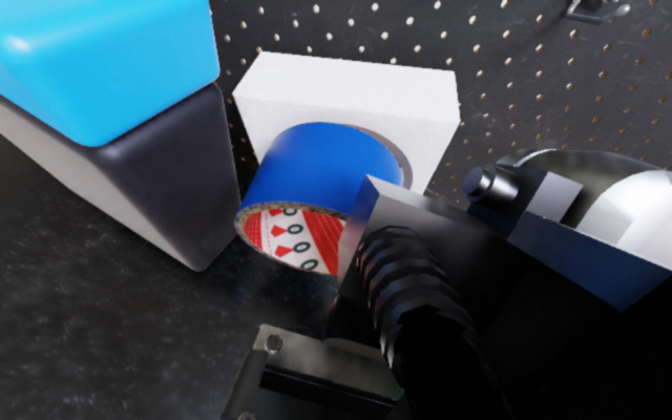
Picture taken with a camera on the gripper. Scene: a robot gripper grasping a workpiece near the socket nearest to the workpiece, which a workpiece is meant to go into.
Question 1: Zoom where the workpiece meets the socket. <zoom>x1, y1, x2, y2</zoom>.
<zoom>190, 0, 510, 320</zoom>
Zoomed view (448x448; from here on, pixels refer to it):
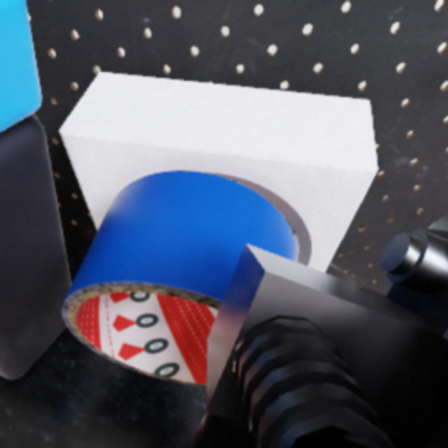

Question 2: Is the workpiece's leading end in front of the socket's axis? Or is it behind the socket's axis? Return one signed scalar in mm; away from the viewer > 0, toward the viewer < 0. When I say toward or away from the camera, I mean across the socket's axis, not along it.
-19.1

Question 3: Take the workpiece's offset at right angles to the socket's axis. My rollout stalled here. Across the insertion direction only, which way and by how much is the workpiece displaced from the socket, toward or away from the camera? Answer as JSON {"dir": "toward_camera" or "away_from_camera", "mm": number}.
{"dir": "toward_camera", "mm": 19.1}

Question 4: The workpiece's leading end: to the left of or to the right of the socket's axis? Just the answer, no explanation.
Left

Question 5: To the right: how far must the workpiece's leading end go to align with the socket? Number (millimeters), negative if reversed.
7.1

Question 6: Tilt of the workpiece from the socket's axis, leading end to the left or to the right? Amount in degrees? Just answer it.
0°

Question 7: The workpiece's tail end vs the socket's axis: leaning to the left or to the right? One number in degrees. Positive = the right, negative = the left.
0

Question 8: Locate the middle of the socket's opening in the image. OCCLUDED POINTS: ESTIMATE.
(214, 250)

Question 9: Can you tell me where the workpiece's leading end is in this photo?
(199, 249)

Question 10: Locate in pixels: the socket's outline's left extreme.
(134, 230)

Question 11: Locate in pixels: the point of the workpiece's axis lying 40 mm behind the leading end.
(178, 329)

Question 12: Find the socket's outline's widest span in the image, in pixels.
166 px

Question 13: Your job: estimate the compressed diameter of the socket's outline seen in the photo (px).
107 px

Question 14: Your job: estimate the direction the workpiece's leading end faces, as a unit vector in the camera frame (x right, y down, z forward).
[0.19, -0.83, 0.53]

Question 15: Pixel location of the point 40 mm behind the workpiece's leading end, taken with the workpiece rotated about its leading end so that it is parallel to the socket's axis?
(179, 329)

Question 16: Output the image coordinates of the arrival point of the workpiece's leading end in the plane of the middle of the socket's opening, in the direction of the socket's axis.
(206, 221)

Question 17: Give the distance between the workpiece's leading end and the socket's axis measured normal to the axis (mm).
20.4 mm
